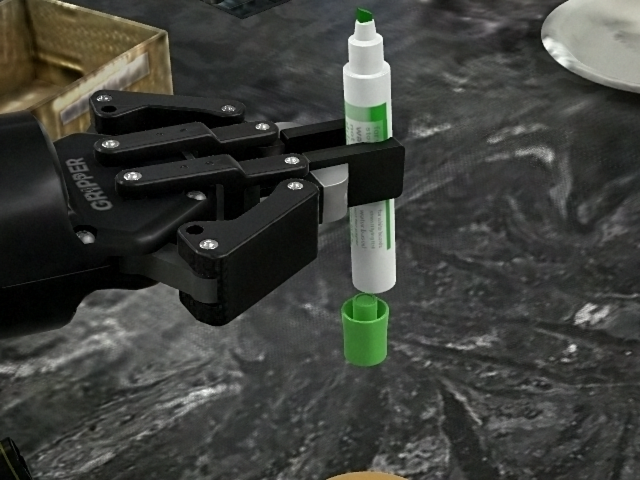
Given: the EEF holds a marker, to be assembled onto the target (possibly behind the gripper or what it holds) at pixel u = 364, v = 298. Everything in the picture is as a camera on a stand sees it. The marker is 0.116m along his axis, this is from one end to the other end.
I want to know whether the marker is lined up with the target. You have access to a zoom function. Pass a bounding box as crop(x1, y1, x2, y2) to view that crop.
crop(310, 200, 450, 340)
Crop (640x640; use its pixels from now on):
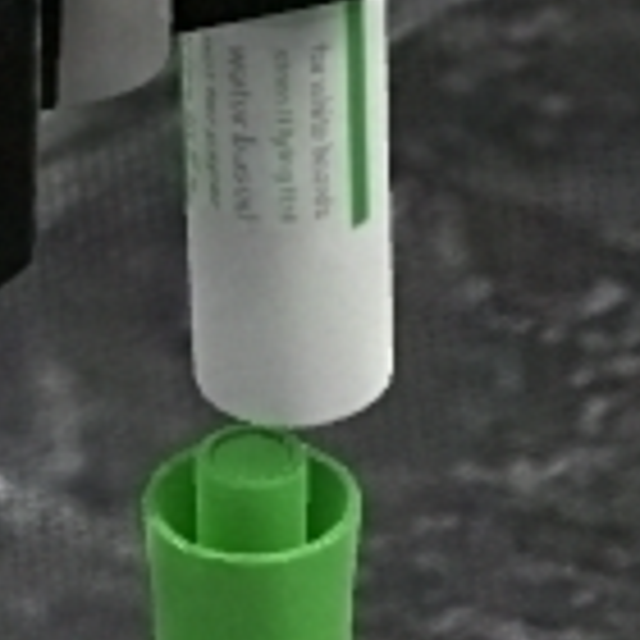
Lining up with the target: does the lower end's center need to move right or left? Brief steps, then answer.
Lower end at (294, 375), target at (251, 452)
Gap along the axis ≈ 6.3 mm
Pushed straight on, it lands at (294, 435)
Its miss has a component of 43.8 px right
Scale that way ≈ 11.66 px/mm
Offset = 43.8 / 11.66 = 3.8 mm
Answer: Left
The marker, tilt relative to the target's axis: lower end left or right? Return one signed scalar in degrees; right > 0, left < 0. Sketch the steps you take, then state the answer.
Lower end at (294, 375)
30 mm back along its center line: (282, 76)
If it were straight, that would be at (290, 77)
The difference has a component of 7.2 px left
At about 12.06 px/mm, that's 7.2 / 12.06 = 0.6 mm
Its top leans asin(0.6 / 30) = 1° that way, so its lower end points right
Answer: +1
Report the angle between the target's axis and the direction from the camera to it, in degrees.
55 degrees
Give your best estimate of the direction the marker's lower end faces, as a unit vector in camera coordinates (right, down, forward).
[0.05, 0.84, 0.54]
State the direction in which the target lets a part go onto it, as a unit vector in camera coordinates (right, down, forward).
[0.03, 0.84, 0.54]
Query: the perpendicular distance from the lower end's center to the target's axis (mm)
4.5 mm
